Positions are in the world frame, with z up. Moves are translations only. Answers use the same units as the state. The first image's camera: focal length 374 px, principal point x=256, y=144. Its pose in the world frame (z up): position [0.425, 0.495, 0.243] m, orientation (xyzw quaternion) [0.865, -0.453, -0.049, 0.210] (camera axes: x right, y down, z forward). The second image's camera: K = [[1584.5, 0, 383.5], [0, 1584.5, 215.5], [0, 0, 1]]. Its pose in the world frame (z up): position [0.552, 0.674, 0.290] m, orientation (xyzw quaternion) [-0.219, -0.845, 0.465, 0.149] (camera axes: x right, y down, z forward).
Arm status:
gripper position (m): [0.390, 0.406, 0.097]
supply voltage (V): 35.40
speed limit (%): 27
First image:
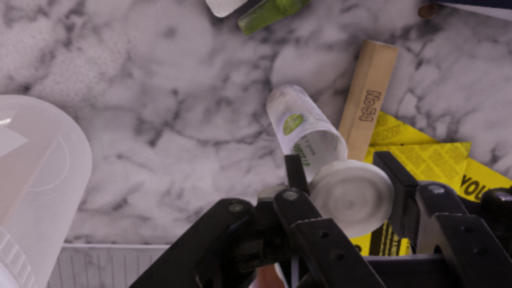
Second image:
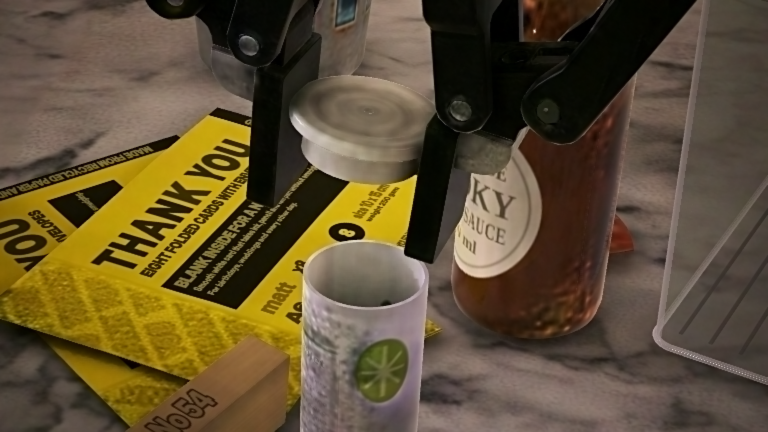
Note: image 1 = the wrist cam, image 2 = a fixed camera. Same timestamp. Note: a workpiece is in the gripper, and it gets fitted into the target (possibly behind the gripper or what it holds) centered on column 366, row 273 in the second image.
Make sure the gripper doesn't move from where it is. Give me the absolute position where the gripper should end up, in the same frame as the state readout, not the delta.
[0.390, 0.406, 0.097]
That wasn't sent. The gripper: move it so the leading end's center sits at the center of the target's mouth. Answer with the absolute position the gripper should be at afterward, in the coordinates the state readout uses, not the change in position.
[0.388, 0.407, 0.064]
